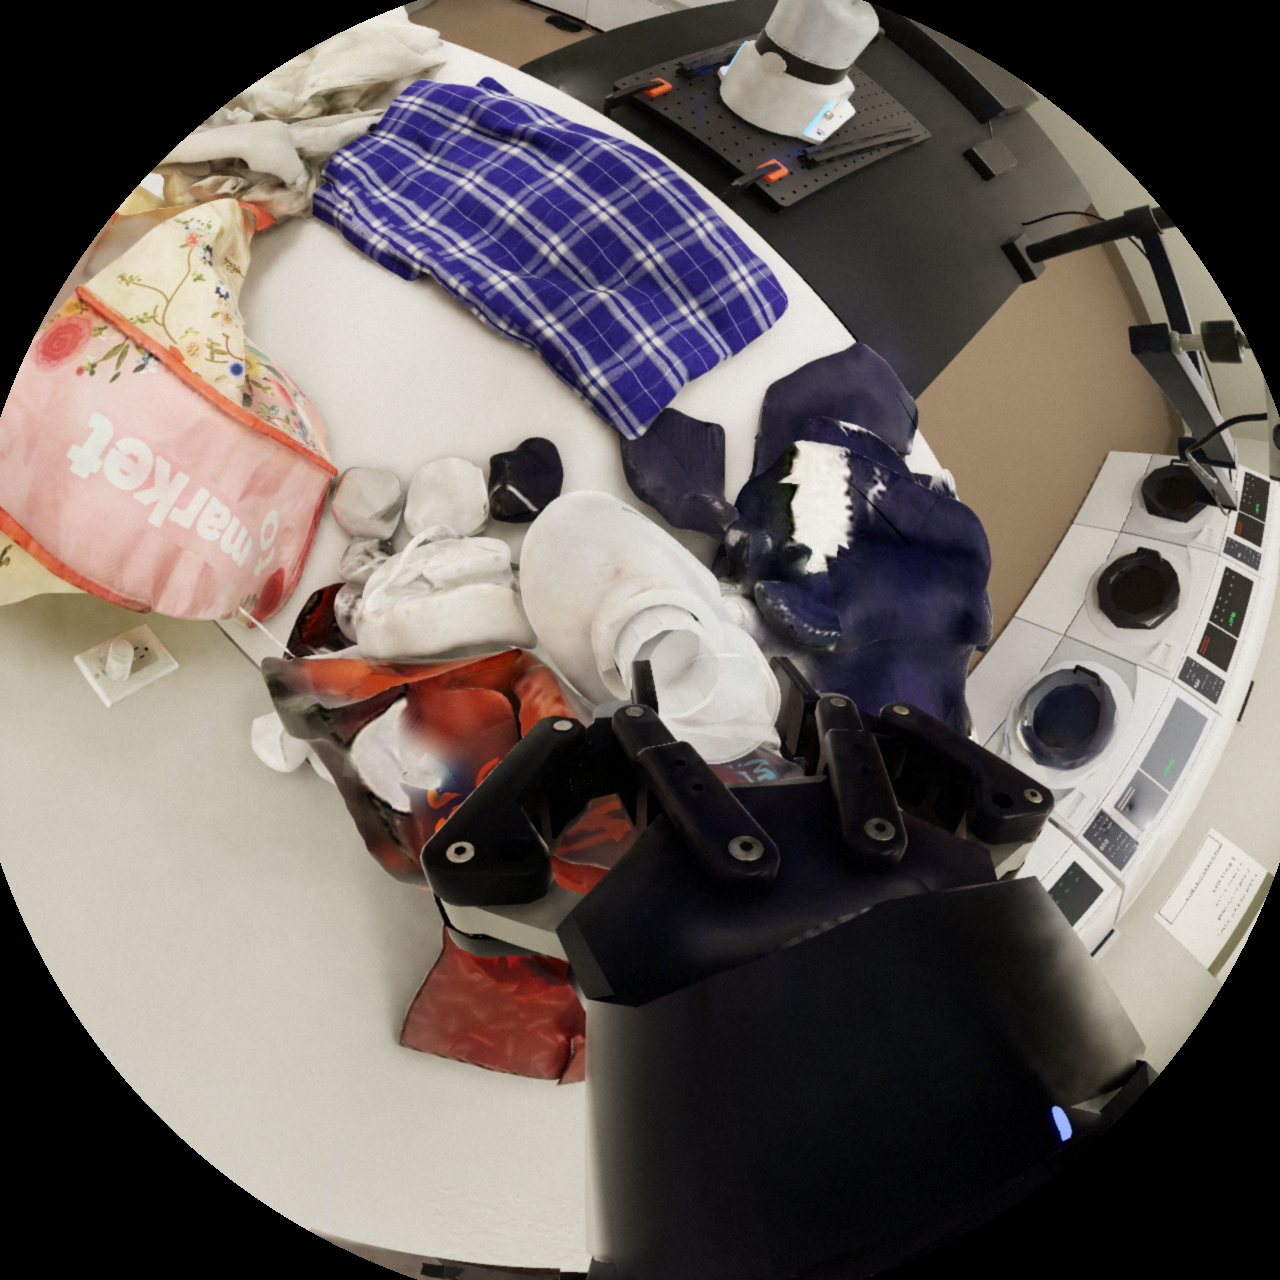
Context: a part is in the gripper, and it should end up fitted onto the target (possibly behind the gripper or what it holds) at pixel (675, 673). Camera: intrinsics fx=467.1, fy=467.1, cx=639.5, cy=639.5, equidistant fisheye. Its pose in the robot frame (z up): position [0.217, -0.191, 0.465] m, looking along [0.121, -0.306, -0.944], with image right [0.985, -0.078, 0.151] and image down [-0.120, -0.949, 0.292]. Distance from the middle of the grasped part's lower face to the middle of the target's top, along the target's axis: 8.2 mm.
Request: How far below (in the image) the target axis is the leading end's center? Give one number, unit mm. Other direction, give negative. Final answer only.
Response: -0.7

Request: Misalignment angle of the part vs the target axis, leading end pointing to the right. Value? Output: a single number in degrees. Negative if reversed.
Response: 6

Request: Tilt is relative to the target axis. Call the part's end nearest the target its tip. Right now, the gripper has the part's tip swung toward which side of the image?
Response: Right

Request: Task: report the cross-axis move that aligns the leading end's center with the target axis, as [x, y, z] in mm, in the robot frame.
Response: [-10.0, 0.1, 0.0]

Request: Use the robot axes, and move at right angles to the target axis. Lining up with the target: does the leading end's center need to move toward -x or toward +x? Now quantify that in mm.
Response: 10.0 mm -x

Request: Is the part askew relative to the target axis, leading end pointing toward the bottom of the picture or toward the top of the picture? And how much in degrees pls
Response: 4° up

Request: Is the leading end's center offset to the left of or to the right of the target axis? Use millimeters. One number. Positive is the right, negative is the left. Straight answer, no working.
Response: 9.9

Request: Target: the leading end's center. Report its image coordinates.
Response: (705, 677)

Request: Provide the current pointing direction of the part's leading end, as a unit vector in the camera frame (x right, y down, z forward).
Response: [-0.04, -0.36, 0.93]

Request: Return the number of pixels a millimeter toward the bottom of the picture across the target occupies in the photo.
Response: 2.4

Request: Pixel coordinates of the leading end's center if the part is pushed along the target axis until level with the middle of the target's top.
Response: (700, 670)

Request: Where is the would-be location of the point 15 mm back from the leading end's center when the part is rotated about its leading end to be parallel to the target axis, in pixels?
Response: (718, 693)
